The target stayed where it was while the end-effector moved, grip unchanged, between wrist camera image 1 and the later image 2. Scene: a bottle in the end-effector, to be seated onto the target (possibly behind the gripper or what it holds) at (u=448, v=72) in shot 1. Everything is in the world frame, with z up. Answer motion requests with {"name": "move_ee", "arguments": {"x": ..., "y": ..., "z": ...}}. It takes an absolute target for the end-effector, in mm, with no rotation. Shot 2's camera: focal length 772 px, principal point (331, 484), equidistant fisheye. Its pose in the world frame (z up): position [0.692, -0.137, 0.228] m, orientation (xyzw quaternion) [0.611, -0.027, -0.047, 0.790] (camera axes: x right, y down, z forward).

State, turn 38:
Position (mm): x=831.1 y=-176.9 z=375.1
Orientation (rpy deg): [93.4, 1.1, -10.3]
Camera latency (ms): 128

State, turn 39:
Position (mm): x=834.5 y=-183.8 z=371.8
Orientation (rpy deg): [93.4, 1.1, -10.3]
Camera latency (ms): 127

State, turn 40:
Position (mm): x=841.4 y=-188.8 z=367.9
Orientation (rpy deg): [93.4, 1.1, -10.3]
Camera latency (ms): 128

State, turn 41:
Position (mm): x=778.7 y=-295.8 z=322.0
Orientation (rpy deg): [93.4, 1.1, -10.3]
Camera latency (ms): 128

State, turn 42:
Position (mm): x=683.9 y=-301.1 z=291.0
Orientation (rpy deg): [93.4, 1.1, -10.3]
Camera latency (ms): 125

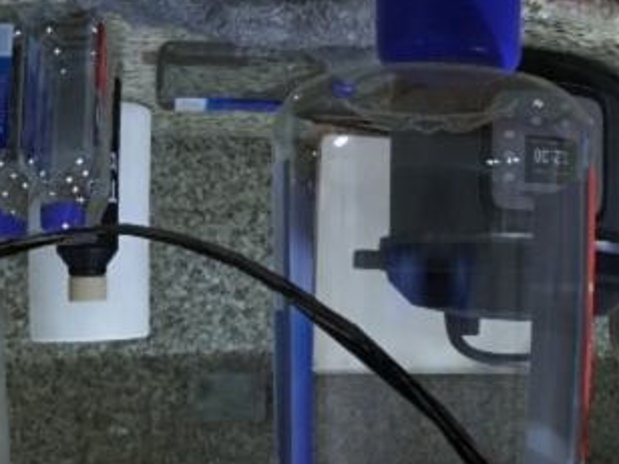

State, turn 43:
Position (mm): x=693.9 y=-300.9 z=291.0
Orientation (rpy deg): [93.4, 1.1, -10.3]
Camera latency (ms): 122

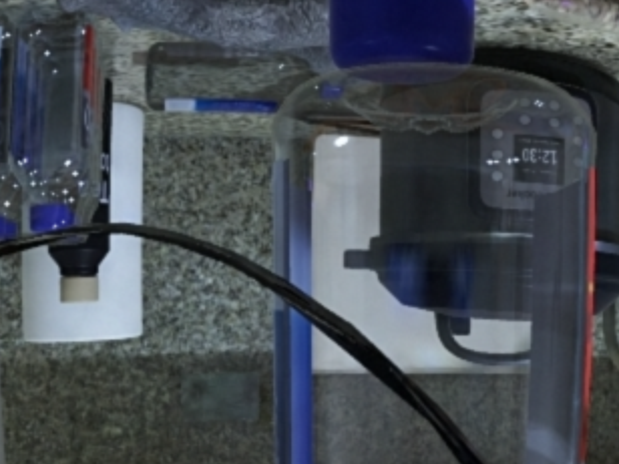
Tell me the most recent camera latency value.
122 ms

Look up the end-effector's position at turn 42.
x=683.9 y=-301.1 z=291.0

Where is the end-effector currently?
x=693.9 y=-300.9 z=291.0
